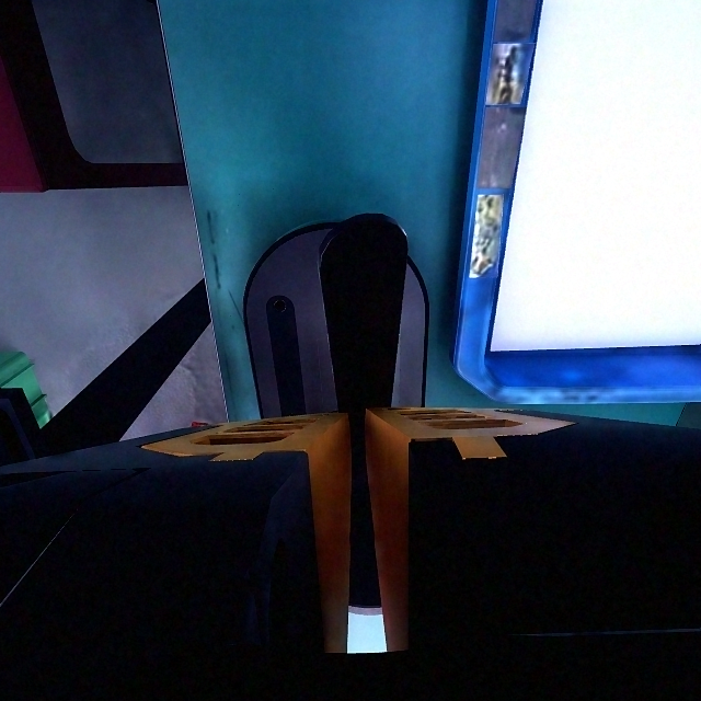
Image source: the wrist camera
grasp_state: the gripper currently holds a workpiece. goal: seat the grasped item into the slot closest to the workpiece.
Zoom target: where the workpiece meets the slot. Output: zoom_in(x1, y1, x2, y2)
zoom_in(310, 430, 430, 550)
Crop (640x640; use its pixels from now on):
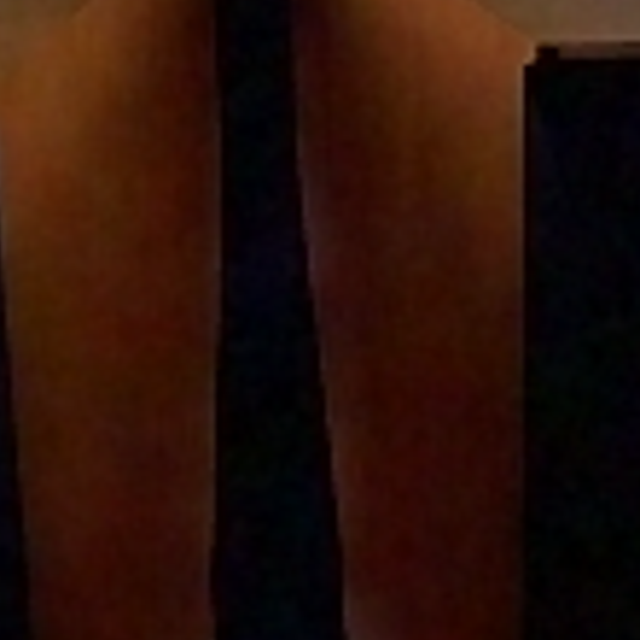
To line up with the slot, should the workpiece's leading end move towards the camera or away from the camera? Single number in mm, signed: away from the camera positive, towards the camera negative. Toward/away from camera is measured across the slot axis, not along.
-4.9
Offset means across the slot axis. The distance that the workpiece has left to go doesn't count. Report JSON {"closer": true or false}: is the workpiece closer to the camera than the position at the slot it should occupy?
{"closer": false}
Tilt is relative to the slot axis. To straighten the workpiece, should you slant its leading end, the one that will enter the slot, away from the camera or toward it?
toward
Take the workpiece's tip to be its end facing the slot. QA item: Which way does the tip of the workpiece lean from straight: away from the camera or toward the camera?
The tip leans 4.8° away from the camera.
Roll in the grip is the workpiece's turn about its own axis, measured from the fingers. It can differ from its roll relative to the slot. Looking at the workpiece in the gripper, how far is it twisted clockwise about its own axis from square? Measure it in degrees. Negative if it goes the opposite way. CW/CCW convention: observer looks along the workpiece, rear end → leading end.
-14.0
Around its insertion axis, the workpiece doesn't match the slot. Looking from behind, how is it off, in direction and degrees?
Counter-clockwise by 14.1°
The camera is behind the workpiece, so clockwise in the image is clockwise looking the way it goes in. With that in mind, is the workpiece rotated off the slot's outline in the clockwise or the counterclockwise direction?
It's rotated off in the counterclockwise direction.
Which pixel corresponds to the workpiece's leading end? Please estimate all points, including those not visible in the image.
(296, 291)
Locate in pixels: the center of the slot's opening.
(306, 418)
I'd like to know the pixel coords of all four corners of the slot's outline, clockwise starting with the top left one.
(181, 377), (426, 368), (434, 461), (182, 471)
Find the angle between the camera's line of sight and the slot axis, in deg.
17.3
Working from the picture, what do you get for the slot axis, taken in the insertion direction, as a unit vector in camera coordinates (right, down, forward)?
[0.04, 0.62, 0.78]
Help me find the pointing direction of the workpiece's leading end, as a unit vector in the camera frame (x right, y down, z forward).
[0.03, 0.56, 0.83]
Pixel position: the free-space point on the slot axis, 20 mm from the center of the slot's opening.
(304, 316)
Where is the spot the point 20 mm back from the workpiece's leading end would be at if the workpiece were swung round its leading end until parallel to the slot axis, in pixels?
(293, 168)
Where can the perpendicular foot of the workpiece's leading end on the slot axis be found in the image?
(305, 365)
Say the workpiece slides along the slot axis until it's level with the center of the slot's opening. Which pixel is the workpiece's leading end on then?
(298, 347)
